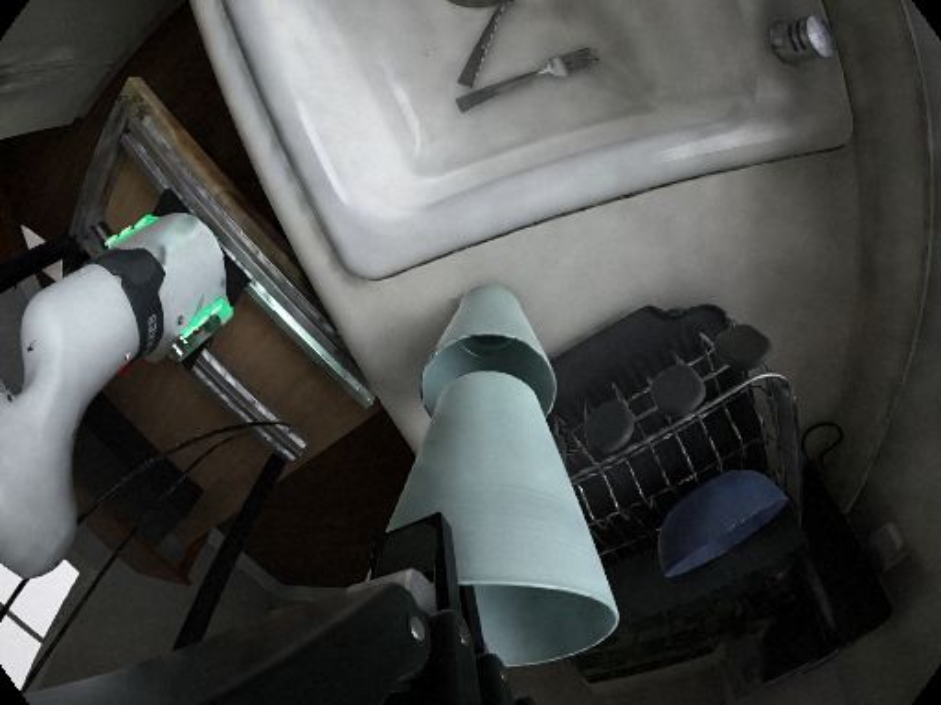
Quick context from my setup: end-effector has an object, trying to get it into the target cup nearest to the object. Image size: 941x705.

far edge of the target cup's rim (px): (486, 441)
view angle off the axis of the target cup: 36 degrees
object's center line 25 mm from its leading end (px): (487, 440)
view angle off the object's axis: 38 degrees
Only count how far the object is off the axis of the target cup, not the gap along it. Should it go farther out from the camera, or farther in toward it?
Farther out from the camera, 10.8 mm.
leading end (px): (488, 411)
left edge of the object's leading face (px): (438, 409)
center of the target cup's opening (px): (488, 393)
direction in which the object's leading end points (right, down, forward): [0.04, -0.49, 0.87]
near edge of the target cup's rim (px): (490, 334)
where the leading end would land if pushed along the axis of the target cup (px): (489, 379)
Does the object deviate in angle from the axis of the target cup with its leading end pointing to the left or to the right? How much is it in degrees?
1 degree left
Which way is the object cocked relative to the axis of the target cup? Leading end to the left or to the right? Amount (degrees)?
1 degree left
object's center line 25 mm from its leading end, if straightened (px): (487, 441)
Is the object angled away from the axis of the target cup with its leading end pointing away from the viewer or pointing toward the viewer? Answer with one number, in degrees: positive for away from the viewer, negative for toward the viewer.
+1
